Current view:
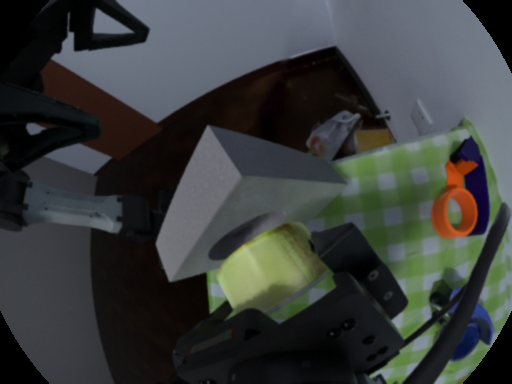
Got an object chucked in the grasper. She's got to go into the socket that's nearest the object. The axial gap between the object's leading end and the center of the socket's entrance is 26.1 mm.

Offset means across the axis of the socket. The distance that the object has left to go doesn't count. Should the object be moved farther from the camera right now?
Yes

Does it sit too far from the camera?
No.

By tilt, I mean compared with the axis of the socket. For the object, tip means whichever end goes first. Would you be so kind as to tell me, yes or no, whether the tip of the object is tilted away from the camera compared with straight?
Yes

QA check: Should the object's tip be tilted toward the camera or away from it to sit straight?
The tip should be tilted 8° toward the camera.

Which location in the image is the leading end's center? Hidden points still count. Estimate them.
[263, 255]

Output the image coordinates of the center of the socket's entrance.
[248, 238]

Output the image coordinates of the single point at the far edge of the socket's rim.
[254, 246]

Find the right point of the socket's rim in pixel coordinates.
[285, 215]

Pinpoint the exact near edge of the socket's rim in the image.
[240, 225]

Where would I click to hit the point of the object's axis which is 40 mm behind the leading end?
[289, 296]

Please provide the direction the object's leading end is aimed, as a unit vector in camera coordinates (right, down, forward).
[-0.49, -0.66, 0.57]

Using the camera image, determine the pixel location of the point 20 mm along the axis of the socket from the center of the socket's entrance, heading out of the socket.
[259, 255]

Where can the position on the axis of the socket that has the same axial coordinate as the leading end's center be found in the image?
[262, 260]

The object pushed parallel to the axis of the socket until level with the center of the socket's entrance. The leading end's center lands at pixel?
[247, 230]
